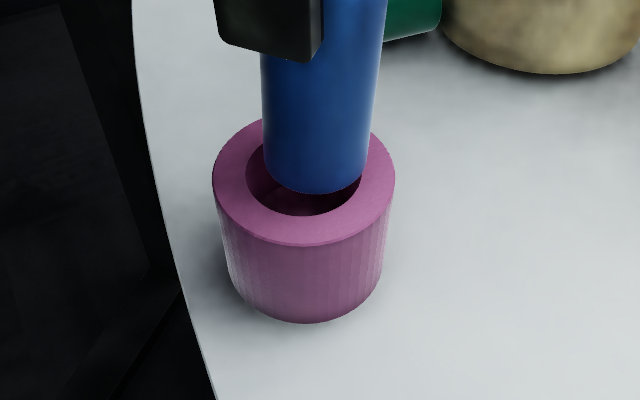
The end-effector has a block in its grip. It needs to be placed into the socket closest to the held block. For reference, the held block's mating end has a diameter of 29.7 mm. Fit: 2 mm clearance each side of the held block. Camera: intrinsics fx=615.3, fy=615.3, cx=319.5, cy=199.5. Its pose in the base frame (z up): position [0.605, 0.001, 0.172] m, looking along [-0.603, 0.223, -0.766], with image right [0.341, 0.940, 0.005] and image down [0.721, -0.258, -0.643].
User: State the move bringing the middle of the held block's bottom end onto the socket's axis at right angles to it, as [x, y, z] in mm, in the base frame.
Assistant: [1.0, -3.9, 0.0]
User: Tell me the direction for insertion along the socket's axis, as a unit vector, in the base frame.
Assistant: [0.00, 0.00, -1.00]
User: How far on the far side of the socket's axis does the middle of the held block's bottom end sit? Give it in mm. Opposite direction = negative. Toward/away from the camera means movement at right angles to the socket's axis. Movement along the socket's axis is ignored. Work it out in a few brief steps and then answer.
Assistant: Lower end at (315, 157), socket at (303, 170)
Gap along the axis ≈ 3.1 mm
Pushed straight in, it lands at (315, 164)
Its miss has a component of 5.7 px away from the camera
Scale that way ≈ 2.54 px/mm
Offset = 5.7 / 2.54 = 2.2 mm
=> 2.2
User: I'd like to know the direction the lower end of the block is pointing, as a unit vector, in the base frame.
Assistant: [0.00, -0.03, -1.00]
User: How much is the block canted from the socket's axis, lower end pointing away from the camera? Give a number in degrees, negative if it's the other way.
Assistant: 0
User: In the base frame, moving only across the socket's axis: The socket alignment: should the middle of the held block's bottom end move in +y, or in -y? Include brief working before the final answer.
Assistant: Move right ≈ -3.4 mm, along [0.32, 0.95, 0.00]
Move away from the camera ≈ -2.2 mm, along [-0.95, 0.32, 0.00]
y: -3.4 × 0.95 + -2.2 × 0.32 = -3.9 mm
=> -y
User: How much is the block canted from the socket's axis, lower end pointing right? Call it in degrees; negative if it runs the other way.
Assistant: -1
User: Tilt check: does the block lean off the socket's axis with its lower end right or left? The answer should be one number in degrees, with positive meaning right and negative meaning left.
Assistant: -1
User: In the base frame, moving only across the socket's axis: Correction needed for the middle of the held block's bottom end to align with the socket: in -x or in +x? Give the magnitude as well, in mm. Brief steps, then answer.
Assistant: Move right ≈ -3.4 mm, along [0.32, 0.95, 0.00]
Move away from the camera ≈ -2.2 mm, along [-0.95, 0.32, 0.00]
x: -3.4 × 0.32 + -2.2 × -0.95 = 1.0 mm
=> +x, 1.0 mm
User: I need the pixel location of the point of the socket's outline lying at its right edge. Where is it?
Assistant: (362, 170)
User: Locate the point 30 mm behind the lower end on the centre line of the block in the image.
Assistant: (318, 72)
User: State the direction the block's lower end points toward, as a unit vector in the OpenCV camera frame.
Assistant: [-0.03, 0.65, 0.76]
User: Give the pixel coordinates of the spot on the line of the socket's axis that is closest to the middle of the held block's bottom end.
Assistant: (303, 163)
